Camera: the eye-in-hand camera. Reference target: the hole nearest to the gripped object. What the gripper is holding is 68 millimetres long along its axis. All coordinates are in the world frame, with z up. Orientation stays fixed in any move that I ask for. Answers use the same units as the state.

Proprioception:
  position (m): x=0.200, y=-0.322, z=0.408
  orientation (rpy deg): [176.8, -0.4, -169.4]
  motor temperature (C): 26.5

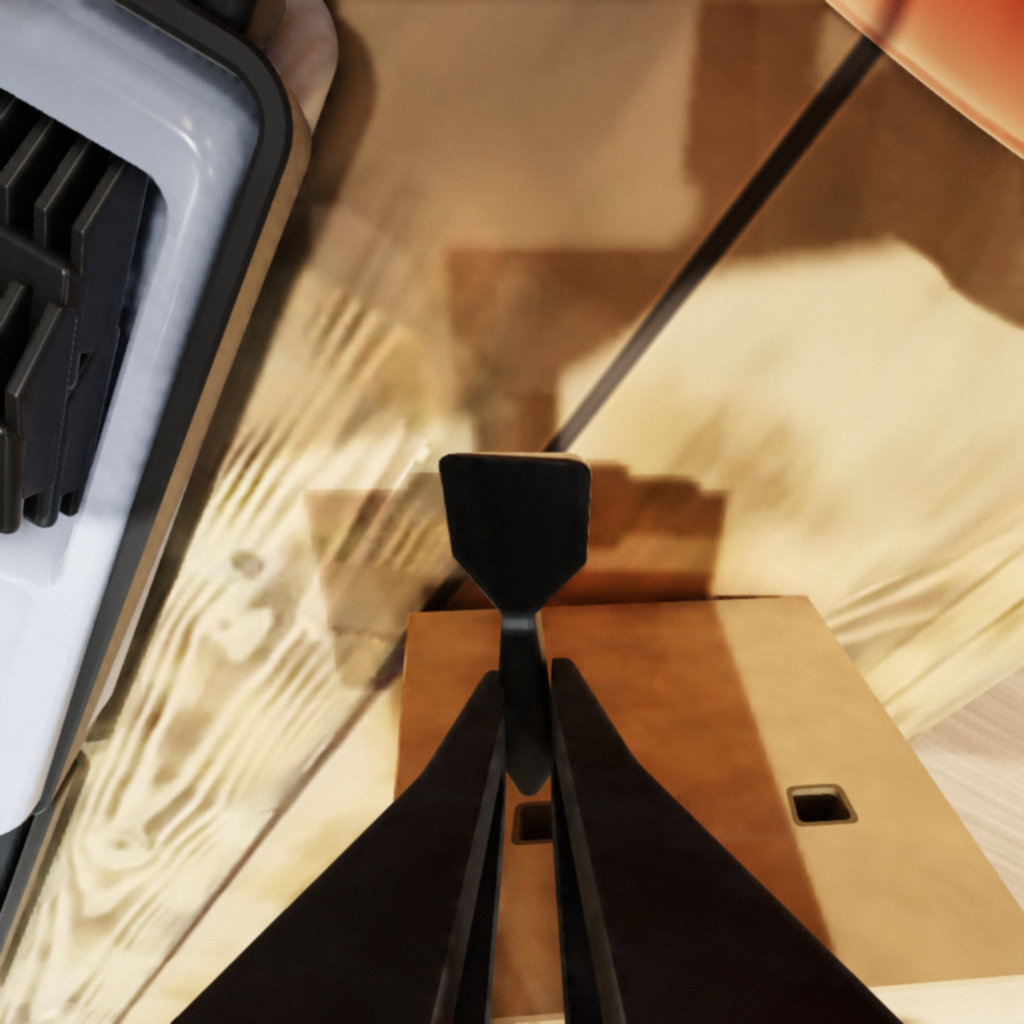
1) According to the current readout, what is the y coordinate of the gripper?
-0.322 m
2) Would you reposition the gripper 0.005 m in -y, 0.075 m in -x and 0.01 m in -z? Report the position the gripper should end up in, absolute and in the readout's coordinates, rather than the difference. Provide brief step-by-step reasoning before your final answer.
Now at x=0.200, y=-0.322, z=0.408
Move by x=-0.075, y=-0.005, z=-0.010
x: 0.200 - 0.075 = 0.125
y: -0.322 - 0.005 = -0.327
z: 0.408 - 0.010 = 0.398
Answer: x=0.125, y=-0.327, z=0.398
